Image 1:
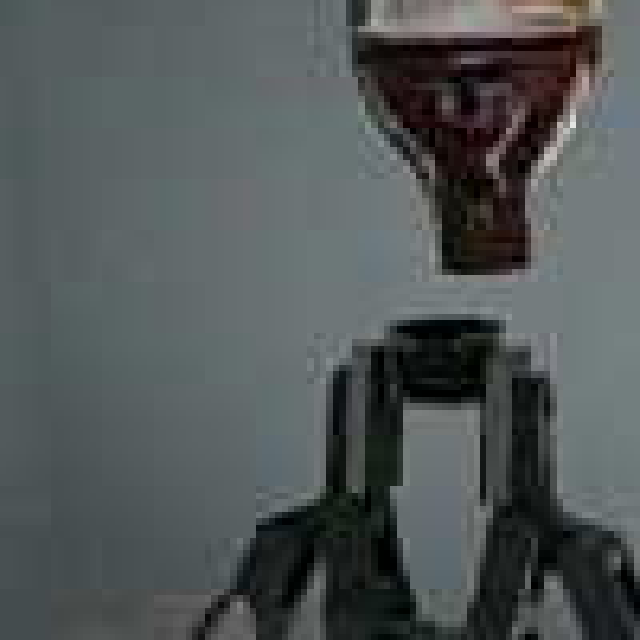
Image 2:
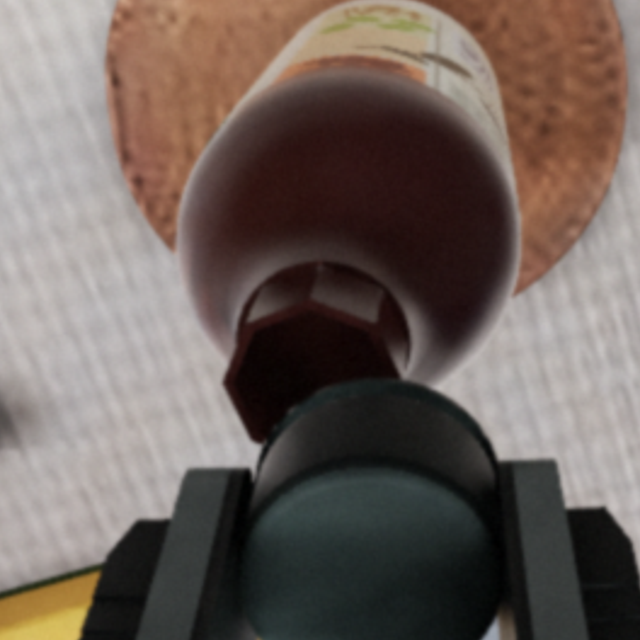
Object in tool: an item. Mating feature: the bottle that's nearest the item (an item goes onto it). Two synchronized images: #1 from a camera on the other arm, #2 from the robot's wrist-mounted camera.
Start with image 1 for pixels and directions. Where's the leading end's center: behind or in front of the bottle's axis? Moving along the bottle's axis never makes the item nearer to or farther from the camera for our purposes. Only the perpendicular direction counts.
In front
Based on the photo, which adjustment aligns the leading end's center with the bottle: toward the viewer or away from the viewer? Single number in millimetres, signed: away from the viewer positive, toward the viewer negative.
+4
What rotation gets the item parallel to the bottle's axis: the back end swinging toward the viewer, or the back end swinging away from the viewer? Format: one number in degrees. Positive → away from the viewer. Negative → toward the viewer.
+0.6
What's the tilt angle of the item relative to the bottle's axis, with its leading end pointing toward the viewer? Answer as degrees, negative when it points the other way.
-0.6
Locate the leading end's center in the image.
(443, 327)
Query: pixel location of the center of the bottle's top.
(484, 266)
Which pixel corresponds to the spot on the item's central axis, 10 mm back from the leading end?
(445, 366)
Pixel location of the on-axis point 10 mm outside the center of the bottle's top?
(486, 305)
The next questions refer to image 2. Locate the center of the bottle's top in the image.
(312, 383)
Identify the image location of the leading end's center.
(378, 488)
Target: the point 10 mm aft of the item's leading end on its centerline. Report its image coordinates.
(374, 539)
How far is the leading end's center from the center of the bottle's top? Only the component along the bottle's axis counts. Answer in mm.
14 mm
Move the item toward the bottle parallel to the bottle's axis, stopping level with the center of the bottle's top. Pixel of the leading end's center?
(385, 429)
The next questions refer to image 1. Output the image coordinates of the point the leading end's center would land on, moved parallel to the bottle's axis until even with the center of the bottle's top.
(440, 271)
